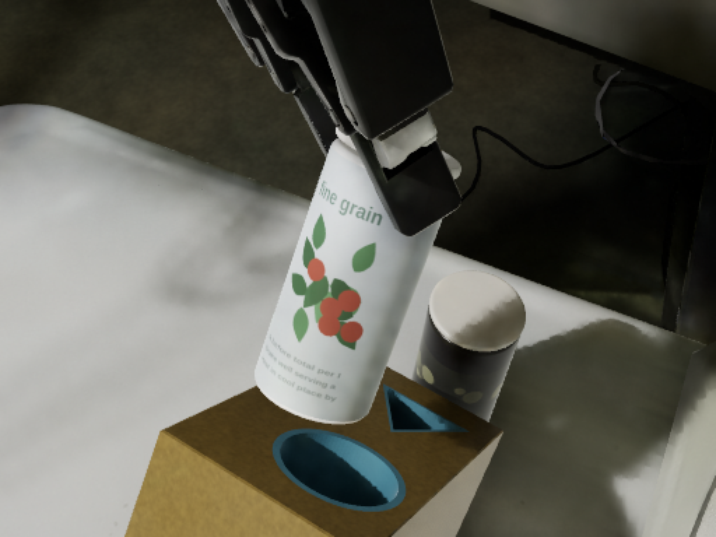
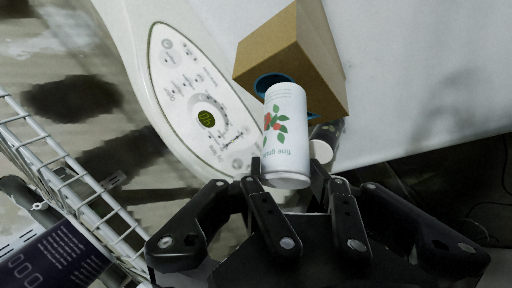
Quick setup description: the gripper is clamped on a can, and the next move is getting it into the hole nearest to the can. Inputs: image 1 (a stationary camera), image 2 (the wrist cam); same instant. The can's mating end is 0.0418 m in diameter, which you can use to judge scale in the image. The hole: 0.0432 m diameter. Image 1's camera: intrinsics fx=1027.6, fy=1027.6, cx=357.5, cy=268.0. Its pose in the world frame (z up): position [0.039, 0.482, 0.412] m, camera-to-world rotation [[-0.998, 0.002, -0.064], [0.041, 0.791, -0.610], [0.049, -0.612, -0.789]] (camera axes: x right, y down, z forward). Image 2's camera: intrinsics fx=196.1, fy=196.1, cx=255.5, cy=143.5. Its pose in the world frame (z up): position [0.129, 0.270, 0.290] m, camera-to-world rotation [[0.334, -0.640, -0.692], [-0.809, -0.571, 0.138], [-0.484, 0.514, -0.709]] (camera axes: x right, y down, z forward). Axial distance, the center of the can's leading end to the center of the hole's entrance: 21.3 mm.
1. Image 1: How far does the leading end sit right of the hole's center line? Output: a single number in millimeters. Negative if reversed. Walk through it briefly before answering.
Leading end at (310, 394), hole at (339, 467)
Gap along the axis ≈ 21.3 mm
Pushed straight in, it lands at (290, 446)
Its miss has a component of 53.7 px left
Scale that way ≈ 2.89 px/mm
Offset = 53.7 / 2.89 = 18.6 mm
=> -18.6

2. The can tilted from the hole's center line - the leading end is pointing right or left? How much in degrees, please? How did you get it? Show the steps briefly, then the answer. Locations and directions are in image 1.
Leading end at (310, 394)
50 mm back along its center line: (359, 263)
If it were straight, that would be at (360, 263)
The difference has a component of 0.9 px left
At about 3.06 px/mm, that's 0.9 / 3.06 = 0.3 mm
Its rear end leans asin(0.3 / 50) = 0° that way
=> 0°
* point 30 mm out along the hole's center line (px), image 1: (369, 393)
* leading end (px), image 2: (285, 95)
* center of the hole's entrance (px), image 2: (274, 88)
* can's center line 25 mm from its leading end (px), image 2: (284, 116)
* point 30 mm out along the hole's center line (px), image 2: (273, 110)
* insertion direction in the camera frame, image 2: [0.09, -0.91, 0.41]
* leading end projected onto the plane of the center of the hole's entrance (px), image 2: (285, 79)

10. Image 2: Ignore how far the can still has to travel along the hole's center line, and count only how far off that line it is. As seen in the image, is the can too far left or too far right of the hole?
Too far right

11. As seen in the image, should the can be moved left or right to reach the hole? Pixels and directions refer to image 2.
Left
